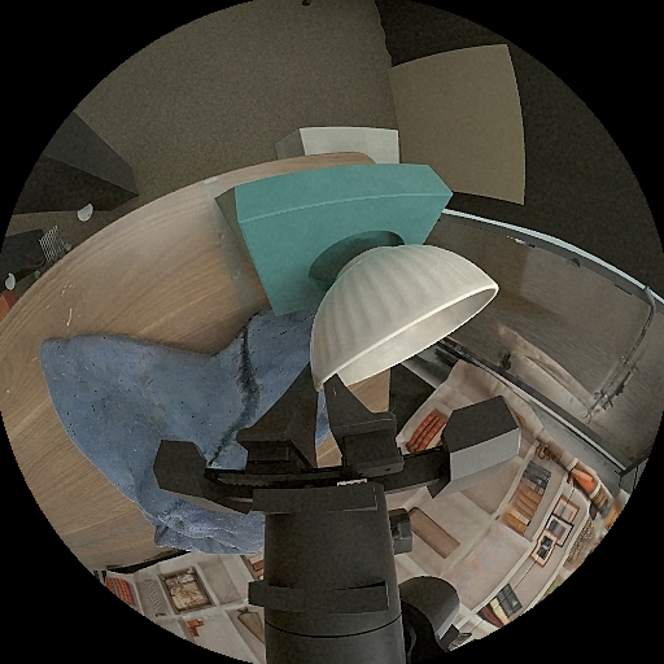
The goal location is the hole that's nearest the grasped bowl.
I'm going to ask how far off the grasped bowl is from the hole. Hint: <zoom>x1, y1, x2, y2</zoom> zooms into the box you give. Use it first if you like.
<zoom>240, 200, 450, 410</zoom>
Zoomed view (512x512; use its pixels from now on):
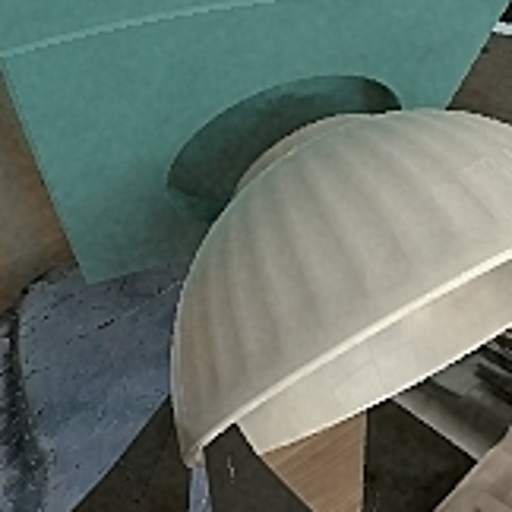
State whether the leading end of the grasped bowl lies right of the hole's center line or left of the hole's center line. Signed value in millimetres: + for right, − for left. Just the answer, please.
5
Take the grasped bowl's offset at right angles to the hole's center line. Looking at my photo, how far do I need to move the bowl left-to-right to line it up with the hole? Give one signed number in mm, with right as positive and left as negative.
-5 mm
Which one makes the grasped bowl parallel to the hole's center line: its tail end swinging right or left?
left
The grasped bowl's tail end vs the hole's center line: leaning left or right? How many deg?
right, 7°
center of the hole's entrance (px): [288, 159]
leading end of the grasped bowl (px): [312, 176]
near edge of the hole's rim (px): [255, 93]
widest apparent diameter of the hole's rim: 251 px
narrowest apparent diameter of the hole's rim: 123 px
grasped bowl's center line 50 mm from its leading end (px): [393, 313]
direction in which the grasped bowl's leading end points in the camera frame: [-0.41, -0.86, 0.32]
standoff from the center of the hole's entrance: 8 mm
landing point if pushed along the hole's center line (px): [303, 155]
